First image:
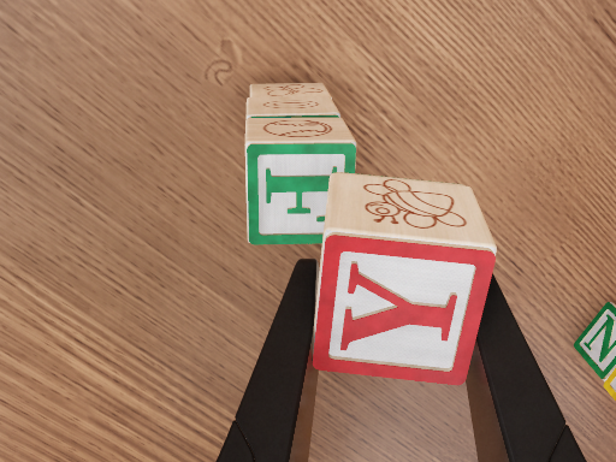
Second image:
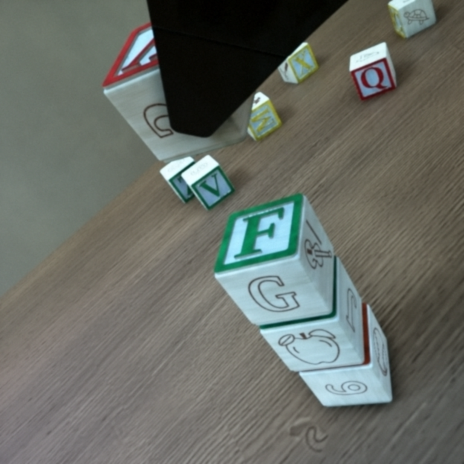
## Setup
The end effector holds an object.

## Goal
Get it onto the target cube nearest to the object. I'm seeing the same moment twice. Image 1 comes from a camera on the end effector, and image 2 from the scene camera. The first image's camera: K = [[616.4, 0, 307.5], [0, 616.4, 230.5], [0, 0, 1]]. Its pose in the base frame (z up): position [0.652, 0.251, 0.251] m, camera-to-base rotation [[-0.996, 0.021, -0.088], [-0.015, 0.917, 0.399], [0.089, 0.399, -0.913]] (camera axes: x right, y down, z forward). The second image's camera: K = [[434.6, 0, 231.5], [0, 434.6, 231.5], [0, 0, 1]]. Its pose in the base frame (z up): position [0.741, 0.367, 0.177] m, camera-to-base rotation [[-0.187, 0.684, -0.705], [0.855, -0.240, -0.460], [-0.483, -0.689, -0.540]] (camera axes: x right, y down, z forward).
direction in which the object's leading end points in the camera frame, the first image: [0.07, -0.44, 0.89]
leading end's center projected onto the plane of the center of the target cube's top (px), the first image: [364, 186]
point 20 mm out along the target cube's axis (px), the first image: [307, 224]
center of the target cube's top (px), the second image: [258, 231]
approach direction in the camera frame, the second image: [0.48, 0.69, 0.54]
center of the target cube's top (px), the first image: [301, 195]
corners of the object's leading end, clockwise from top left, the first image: [331, 170], [470, 184], [445, 300], [319, 287]
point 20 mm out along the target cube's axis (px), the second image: [229, 186]
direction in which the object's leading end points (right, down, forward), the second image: [0.46, 0.58, 0.67]
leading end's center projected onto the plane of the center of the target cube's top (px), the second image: [260, 200]
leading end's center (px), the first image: [390, 238]
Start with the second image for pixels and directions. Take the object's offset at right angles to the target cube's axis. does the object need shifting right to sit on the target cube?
no
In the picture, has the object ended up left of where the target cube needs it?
No
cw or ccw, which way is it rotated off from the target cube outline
cw
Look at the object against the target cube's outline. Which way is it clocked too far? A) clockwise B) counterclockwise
A
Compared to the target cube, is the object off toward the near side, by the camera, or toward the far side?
Toward the far side, 16.1 mm.
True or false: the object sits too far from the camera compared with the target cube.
True
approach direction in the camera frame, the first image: [-0.09, -0.40, 0.91]
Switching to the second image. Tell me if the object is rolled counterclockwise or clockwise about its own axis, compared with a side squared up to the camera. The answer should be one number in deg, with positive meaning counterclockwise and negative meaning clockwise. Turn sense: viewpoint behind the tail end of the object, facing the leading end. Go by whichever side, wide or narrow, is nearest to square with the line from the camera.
-31
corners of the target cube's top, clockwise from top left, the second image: [229, 214], [303, 191], [295, 253], [212, 273]
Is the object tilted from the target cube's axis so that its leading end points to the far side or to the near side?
far side
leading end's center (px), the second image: [211, 121]
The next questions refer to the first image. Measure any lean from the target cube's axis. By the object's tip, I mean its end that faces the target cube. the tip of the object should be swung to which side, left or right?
left
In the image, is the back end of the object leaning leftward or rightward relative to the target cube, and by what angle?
Leftward, 10°
